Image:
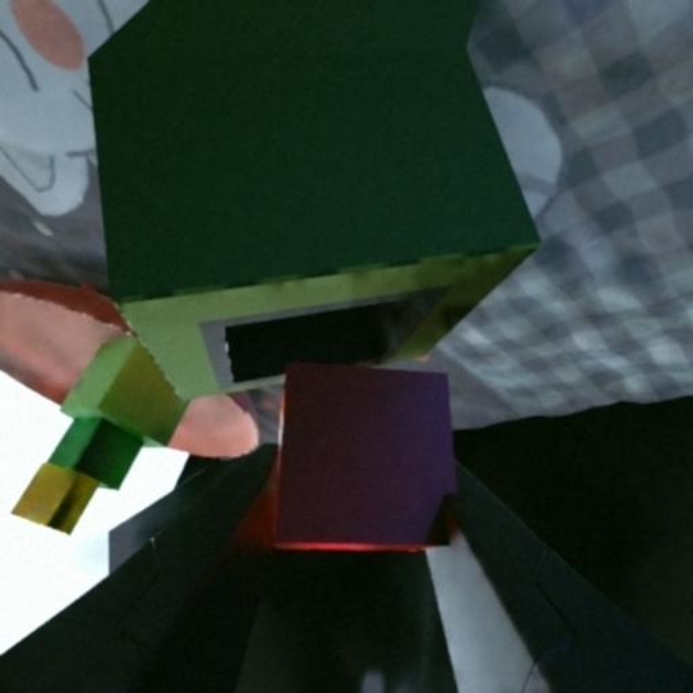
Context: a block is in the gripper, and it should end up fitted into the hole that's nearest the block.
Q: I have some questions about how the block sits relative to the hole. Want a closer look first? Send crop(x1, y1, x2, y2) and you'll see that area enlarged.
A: crop(120, 160, 540, 580)
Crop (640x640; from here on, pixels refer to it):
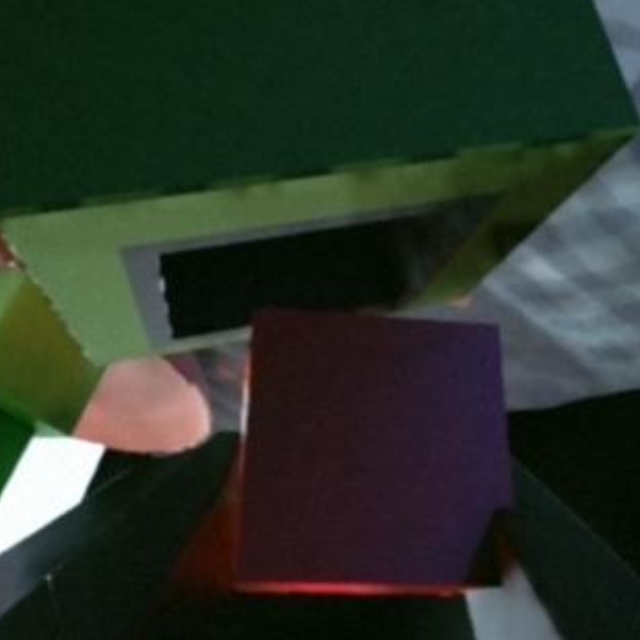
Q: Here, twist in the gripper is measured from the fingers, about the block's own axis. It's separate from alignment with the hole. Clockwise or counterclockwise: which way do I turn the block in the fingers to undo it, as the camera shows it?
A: counterclockwise
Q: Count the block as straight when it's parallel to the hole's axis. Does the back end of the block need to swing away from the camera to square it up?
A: Yes
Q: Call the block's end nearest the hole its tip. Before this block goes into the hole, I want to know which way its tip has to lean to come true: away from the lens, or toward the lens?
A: Toward the lens
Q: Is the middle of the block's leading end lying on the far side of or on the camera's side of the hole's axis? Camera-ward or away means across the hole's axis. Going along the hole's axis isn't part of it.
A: Far side
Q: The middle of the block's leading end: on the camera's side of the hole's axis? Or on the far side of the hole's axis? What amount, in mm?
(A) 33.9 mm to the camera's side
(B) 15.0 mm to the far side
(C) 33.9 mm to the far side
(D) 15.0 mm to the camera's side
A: B
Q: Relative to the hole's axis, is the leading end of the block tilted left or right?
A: Right
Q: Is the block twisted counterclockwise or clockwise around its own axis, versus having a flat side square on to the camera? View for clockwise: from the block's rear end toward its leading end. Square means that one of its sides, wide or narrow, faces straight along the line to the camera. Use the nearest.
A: Clockwise
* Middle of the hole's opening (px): (302, 282)
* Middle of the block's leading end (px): (357, 354)
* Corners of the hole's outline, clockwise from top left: (154, 254), (472, 206), (398, 300), (172, 340)
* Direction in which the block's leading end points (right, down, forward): [0.01, -0.91, 0.41]
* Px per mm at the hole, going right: 8.3
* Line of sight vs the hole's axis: 73°
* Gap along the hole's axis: 7.3 mm
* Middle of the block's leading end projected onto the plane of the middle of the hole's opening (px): (345, 305)
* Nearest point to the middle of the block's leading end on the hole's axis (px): (315, 339)
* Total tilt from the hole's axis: 16°
